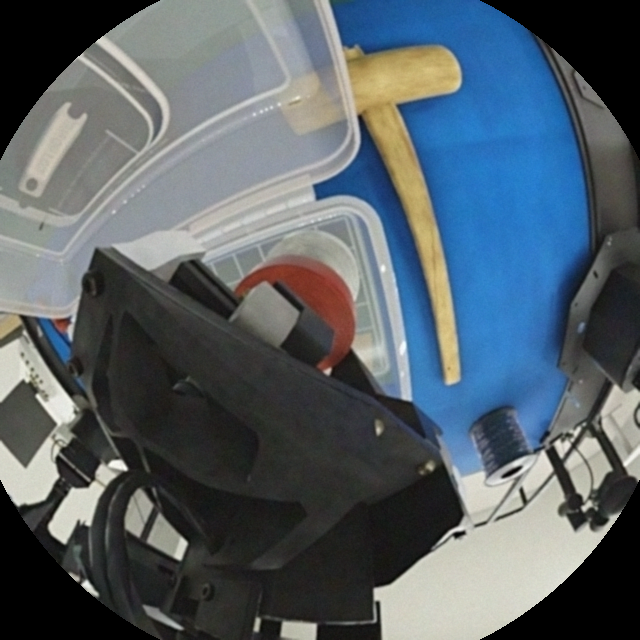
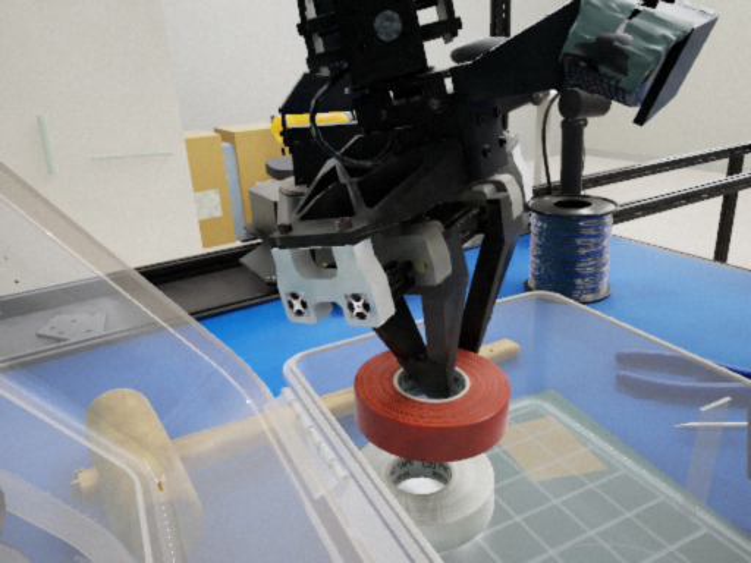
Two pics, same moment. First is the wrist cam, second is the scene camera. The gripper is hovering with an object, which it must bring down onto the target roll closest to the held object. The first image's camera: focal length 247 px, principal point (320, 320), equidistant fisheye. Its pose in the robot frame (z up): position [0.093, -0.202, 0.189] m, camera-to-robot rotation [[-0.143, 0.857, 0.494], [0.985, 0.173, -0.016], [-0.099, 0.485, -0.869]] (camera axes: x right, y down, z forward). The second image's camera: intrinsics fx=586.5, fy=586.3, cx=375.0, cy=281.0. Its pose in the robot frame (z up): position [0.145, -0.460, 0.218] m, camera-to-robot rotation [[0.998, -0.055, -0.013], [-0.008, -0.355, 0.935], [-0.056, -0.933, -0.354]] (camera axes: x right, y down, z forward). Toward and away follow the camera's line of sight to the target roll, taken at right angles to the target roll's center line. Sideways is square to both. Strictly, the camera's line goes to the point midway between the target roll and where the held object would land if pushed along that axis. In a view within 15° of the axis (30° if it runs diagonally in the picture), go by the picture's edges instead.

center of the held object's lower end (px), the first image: (295, 311)
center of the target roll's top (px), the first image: (308, 283)
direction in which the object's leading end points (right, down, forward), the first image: [0.13, -0.52, 0.84]
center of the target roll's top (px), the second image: (420, 471)
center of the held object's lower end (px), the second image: (430, 413)
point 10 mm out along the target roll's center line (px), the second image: (419, 455)
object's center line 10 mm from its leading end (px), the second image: (431, 395)
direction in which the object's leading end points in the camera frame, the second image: [0.01, 0.93, 0.37]
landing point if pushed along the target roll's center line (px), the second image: (432, 474)
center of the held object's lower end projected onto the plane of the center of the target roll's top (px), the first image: (304, 289)

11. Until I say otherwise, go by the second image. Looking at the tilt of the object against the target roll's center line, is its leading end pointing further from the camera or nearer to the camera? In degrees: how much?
1 deg further

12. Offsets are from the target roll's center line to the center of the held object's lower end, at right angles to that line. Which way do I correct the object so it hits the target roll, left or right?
left

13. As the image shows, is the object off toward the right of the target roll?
Yes

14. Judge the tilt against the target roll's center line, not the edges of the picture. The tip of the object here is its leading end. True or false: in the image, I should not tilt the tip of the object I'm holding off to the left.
True

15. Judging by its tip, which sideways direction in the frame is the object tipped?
Left
